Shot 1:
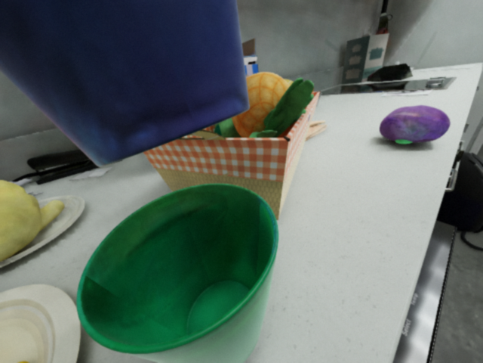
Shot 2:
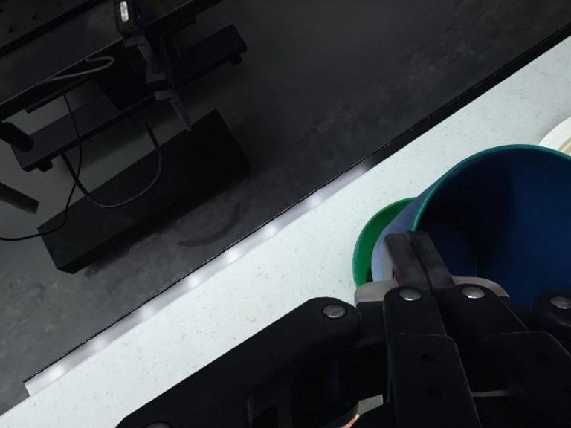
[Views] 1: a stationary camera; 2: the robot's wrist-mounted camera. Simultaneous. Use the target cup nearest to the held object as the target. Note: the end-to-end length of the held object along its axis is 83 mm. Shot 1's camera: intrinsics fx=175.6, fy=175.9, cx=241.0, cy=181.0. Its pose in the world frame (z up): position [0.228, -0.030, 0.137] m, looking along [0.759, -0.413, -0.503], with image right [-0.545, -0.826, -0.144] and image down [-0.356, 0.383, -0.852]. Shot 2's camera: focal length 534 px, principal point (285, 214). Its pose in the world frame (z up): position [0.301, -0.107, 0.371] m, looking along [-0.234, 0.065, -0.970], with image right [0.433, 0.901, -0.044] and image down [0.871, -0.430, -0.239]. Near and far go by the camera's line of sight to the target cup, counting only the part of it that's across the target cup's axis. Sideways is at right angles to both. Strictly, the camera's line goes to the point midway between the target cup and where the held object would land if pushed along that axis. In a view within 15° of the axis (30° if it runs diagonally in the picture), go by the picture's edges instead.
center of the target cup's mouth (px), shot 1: (186, 231)
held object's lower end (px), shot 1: (180, 135)
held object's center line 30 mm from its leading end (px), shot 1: (133, 34)
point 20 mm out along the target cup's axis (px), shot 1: (170, 193)
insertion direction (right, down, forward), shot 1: [0.14, 0.85, 0.50]
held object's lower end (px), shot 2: (424, 265)
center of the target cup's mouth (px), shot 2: (426, 267)
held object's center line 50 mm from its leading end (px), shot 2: (477, 267)
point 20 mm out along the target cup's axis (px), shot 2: (434, 261)
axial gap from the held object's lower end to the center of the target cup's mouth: 39 mm
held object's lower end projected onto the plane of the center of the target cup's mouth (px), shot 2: (409, 276)
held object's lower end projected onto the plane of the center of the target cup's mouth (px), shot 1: (207, 219)
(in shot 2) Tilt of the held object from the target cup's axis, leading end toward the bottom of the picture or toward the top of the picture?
up
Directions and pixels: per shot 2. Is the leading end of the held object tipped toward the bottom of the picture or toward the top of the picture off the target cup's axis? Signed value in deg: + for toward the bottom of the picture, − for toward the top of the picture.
-9
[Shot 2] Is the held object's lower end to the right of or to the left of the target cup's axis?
left
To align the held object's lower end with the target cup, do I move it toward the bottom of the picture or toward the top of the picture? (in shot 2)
up
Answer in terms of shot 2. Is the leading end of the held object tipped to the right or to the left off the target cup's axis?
left
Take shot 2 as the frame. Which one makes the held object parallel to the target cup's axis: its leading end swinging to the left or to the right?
right
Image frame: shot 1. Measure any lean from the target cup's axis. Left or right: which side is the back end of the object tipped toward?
Left
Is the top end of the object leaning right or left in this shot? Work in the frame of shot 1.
Left.
